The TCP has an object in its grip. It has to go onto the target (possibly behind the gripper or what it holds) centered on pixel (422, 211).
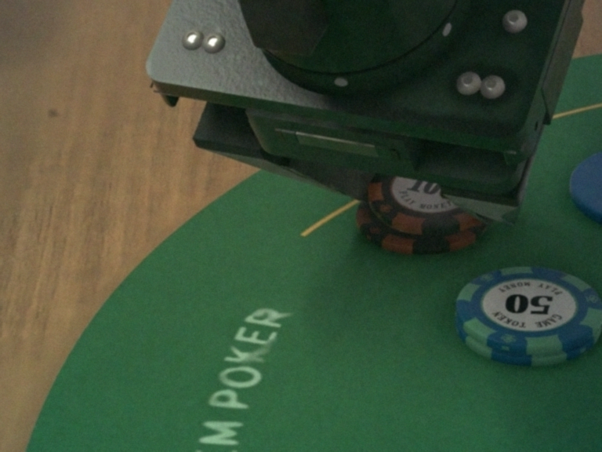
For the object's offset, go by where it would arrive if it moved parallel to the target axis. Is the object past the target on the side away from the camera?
No
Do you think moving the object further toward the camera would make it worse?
Yes
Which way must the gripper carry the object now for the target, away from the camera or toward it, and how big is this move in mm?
Away from the camera, 1.5 mm.
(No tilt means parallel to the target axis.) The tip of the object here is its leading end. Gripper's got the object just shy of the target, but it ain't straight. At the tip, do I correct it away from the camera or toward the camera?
Toward
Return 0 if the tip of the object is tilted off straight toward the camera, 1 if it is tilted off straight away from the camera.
1
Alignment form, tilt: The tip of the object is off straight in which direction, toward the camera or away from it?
The tip is off straight by 6° away from the camera.
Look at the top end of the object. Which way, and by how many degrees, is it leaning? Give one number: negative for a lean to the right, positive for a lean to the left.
+3°
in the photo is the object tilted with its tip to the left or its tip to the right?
right
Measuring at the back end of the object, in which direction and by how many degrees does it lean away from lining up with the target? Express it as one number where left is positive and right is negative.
+3°
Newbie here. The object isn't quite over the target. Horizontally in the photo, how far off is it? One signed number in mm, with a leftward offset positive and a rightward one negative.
-3.9 mm
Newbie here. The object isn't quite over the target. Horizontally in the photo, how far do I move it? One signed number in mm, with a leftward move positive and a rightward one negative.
+3.9 mm
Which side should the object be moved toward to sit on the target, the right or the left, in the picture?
left
